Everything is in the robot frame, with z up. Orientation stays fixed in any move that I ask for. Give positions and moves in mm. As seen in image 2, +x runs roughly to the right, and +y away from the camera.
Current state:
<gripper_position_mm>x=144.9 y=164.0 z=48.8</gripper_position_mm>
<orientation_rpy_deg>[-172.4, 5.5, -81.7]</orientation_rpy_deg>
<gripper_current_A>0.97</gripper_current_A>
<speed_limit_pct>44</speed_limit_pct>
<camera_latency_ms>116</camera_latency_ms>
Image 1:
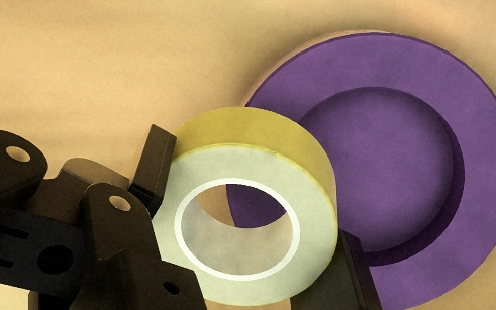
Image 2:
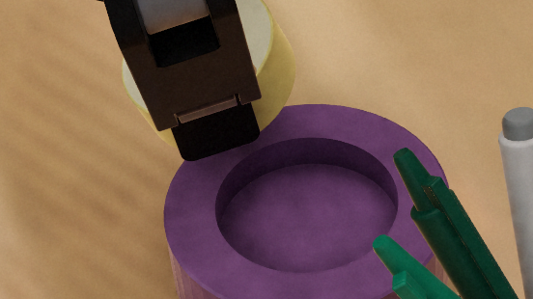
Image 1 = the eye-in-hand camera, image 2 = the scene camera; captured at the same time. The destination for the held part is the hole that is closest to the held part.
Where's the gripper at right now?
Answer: x=144.9 y=164.0 z=48.8

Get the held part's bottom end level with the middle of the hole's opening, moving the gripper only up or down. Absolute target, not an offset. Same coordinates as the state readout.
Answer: x=144.9 y=164.0 z=27.9
